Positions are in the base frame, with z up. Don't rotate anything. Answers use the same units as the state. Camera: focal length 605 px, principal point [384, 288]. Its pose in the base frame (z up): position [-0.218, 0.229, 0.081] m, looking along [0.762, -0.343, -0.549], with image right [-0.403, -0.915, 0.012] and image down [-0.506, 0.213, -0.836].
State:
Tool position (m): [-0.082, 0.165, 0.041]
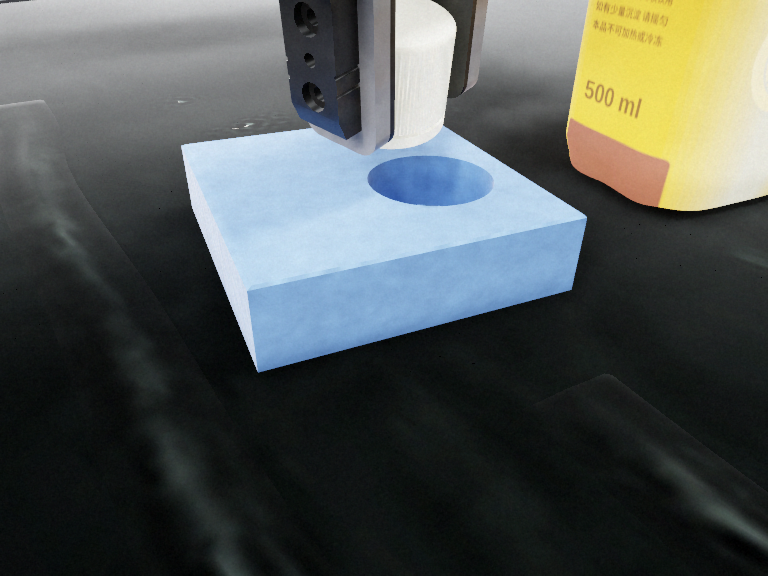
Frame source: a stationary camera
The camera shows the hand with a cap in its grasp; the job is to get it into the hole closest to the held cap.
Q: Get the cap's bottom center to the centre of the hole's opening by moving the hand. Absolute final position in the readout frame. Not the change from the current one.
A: [-0.095, 0.158, 0.028]

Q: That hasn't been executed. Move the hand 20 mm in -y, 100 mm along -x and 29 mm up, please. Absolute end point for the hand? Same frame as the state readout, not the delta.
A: [-0.182, 0.145, 0.070]
